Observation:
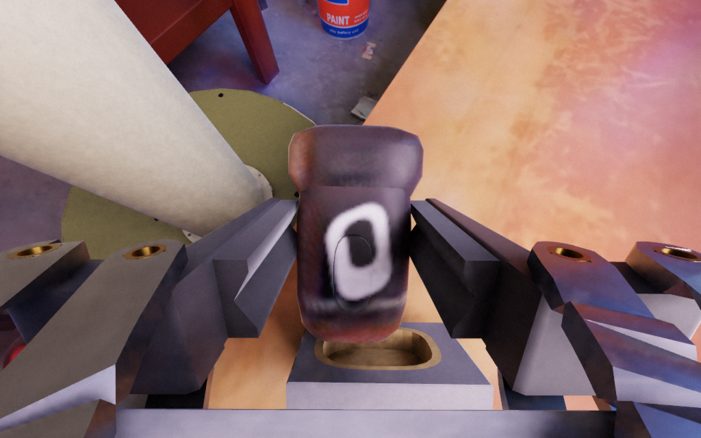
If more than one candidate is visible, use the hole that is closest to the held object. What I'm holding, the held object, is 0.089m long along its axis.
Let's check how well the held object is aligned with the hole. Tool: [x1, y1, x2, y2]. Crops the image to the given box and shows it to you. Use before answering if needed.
[160, 78, 520, 438]
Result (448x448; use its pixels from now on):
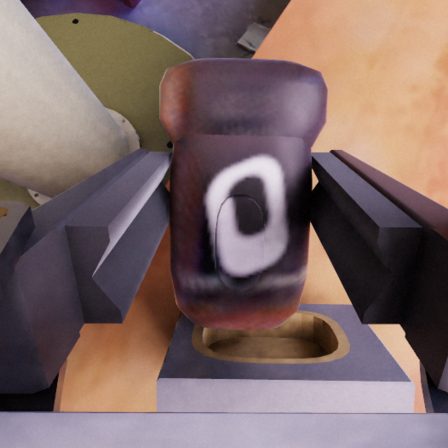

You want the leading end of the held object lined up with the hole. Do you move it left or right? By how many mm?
11.3 mm right

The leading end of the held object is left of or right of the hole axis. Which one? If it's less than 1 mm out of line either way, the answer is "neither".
left

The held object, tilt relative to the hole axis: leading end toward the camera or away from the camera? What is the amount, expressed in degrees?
1 deg away

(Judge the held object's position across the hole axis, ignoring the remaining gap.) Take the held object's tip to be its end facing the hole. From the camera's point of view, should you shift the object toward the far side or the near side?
The near side

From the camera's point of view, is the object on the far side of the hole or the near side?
The far side

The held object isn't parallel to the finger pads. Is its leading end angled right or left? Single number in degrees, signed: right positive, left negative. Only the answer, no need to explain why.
-1
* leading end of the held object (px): [237, 318]
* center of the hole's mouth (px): [268, 331]
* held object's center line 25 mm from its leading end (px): [238, 252]
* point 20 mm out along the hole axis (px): [270, 275]
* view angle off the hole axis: 57 deg
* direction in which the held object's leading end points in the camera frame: [-0.03, 0.99, 0.10]

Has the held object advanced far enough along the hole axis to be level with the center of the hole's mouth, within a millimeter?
yes
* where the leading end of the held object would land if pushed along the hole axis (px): [237, 319]
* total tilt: 1 deg
